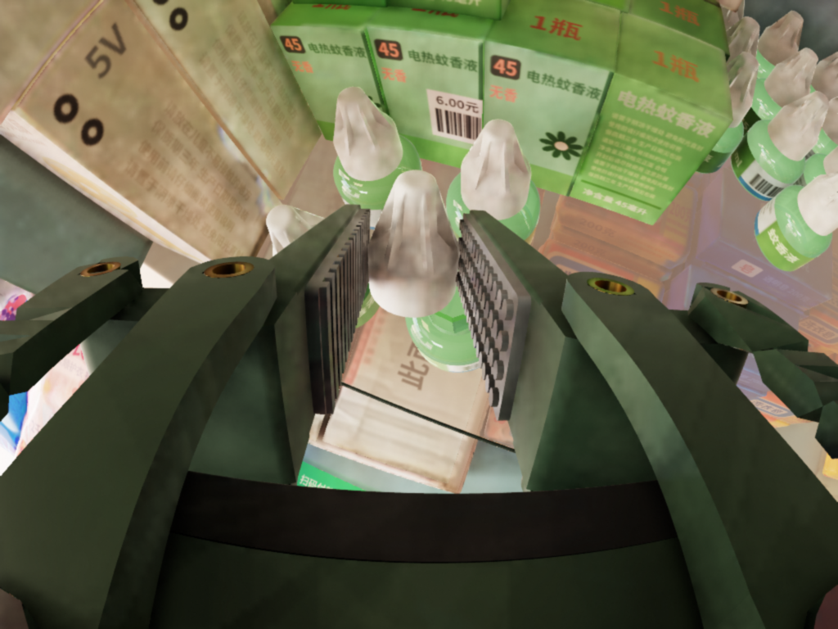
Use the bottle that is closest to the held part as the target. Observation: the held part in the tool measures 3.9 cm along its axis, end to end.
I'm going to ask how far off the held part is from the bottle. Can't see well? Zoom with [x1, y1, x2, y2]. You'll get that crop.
[300, 120, 530, 350]
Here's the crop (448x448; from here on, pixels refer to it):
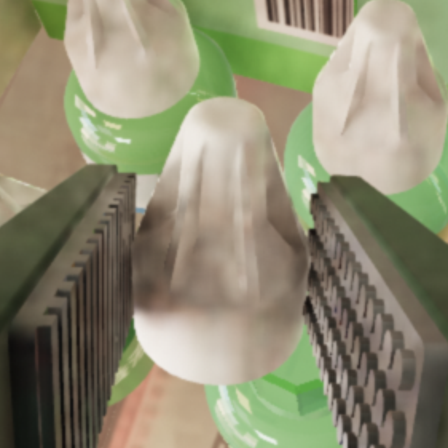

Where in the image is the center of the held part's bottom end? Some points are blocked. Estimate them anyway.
[218, 317]

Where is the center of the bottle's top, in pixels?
[300, 330]

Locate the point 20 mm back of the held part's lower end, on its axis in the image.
[222, 225]

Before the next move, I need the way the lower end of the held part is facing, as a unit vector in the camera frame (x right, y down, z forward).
[-0.03, 0.60, 0.80]

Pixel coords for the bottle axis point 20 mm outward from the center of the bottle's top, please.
[296, 286]

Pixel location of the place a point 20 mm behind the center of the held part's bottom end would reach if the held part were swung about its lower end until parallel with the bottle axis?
[200, 269]

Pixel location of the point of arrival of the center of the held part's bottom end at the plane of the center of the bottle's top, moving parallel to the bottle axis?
[223, 330]

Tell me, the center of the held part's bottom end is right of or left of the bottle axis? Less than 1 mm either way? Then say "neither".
left

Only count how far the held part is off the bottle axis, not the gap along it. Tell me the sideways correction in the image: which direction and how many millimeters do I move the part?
Right, 12.4 mm

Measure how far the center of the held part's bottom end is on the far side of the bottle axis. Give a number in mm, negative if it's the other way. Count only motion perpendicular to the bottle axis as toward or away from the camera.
3.2

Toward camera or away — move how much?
3.2 mm toward the camera.

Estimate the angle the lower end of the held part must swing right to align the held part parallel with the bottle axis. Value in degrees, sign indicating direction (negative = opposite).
12

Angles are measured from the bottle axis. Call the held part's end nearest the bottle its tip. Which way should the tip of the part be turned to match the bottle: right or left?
Right

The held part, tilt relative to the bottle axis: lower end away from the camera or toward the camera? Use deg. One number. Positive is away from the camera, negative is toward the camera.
-20

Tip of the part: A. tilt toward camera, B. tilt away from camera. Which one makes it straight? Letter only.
B
